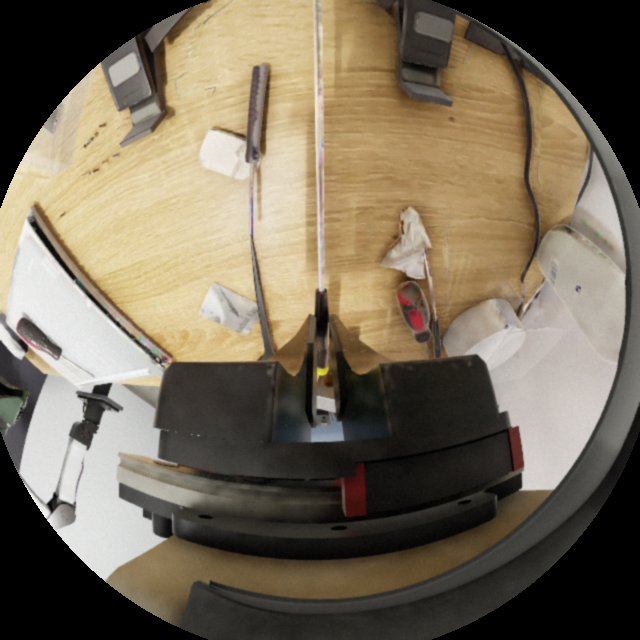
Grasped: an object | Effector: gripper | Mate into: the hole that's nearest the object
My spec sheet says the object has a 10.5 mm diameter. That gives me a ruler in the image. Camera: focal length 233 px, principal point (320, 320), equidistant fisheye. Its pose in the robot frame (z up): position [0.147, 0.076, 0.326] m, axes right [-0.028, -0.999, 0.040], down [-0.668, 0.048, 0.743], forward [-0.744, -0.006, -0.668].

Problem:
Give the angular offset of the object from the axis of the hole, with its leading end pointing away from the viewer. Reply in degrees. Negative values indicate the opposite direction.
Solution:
0
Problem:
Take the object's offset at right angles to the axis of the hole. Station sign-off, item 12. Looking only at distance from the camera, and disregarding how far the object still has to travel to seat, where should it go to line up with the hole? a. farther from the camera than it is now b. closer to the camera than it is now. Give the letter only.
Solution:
b
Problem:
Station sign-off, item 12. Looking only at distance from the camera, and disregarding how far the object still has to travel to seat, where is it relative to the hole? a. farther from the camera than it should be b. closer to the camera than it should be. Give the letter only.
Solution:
a
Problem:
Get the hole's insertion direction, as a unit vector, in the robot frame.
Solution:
[-1.00, 0.00, 0.00]
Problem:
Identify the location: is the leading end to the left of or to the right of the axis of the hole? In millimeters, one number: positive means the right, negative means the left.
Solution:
-6.2
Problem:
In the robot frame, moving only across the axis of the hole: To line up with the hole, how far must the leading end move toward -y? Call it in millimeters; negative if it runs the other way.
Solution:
+6.0
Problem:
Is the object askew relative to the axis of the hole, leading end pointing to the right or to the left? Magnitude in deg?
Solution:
left, 1°
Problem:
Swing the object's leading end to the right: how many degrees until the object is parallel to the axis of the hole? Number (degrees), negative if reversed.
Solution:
+1
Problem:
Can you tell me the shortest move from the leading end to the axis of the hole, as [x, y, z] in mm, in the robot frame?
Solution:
[0.0, -6.0, 6.2]
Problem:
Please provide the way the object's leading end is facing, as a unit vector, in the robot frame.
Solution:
[-1.00, 0.02, 0.01]
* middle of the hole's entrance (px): (329, 380)
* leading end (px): (322, 370)
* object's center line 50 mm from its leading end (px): (321, 332)
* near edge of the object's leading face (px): (322, 376)
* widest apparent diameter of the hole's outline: 14 px
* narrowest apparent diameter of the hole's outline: 12 px
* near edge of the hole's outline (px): (329, 386)
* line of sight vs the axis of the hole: 27°
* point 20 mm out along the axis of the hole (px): (329, 368)
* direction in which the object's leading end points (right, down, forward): [0.01, 0.67, 0.74]
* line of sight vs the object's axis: 30°
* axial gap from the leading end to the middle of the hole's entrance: 6.2 mm
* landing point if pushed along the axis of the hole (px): (322, 374)
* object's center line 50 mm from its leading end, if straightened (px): (320, 333)
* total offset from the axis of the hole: 8.6 mm
